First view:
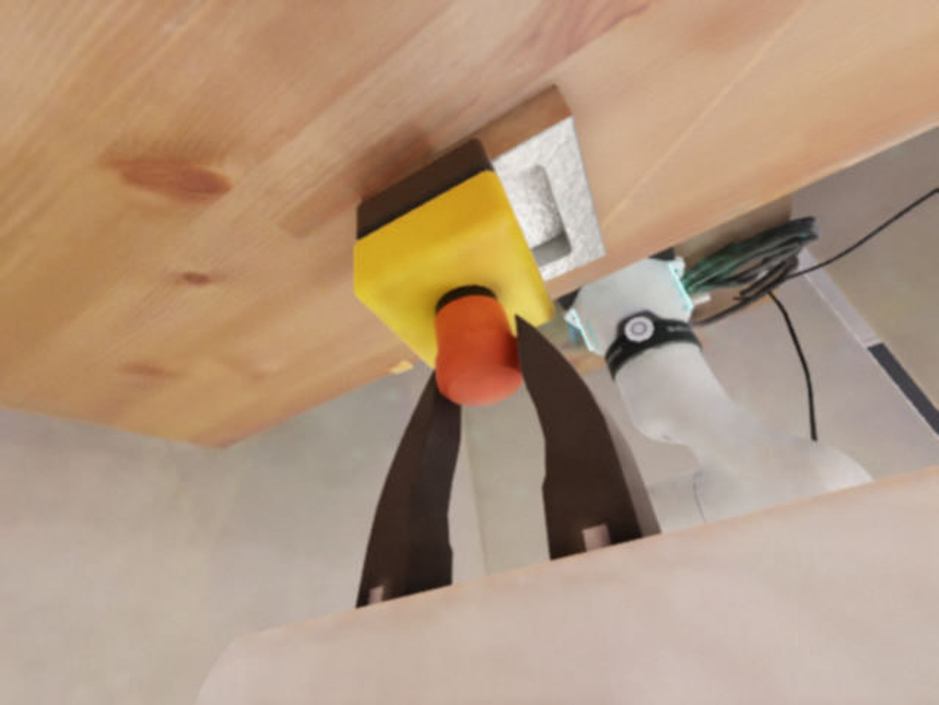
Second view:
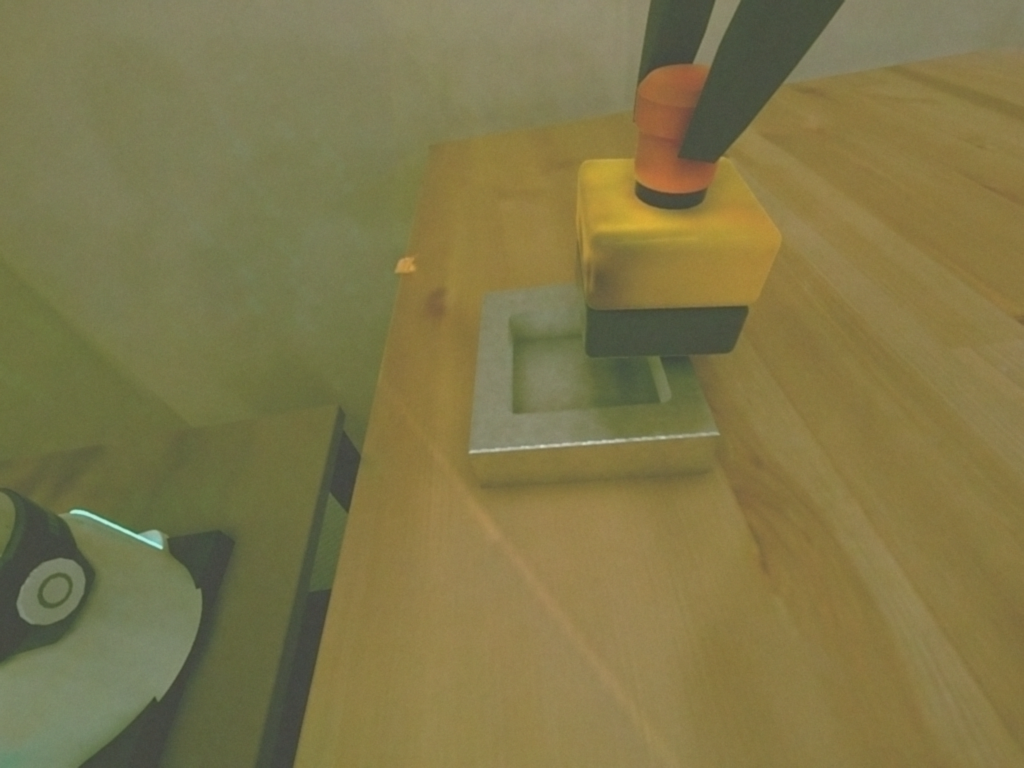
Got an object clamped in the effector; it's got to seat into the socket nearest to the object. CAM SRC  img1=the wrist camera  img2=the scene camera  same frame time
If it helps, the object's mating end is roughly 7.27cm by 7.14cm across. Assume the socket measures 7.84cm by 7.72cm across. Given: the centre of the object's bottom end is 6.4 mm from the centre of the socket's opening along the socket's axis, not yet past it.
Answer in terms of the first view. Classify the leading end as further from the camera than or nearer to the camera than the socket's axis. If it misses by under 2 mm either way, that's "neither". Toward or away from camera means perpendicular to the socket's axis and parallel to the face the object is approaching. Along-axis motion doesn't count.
Nearer

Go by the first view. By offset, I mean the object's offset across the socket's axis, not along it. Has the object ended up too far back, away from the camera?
No

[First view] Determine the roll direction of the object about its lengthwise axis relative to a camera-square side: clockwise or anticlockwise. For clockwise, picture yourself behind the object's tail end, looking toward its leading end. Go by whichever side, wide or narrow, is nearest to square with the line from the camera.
Anticlockwise

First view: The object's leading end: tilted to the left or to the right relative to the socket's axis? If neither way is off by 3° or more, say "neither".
neither

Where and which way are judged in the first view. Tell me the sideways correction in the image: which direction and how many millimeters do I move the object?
Right, 28.4 mm

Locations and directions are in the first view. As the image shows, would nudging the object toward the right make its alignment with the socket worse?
No

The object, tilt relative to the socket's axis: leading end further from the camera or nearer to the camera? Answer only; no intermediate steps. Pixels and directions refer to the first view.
Further

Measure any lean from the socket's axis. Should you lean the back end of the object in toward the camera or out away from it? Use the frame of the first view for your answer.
away
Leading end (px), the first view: [446, 222]
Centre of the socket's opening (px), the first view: [500, 241]
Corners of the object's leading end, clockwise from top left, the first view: [353, 204], [477, 132], [525, 237], [424, 286]
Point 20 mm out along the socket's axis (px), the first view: [507, 264]
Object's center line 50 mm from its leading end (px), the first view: [458, 286]
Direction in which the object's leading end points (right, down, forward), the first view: [-0.16, -0.81, 0.57]
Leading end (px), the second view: [646, 312]
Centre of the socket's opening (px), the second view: [580, 352]
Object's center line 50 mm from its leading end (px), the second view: [662, 225]
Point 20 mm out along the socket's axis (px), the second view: [579, 322]
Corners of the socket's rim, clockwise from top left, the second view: [508, 314], [640, 300], [674, 401], [506, 415]
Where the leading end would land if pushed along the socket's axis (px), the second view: [645, 321]
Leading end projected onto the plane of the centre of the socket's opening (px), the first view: [445, 214]
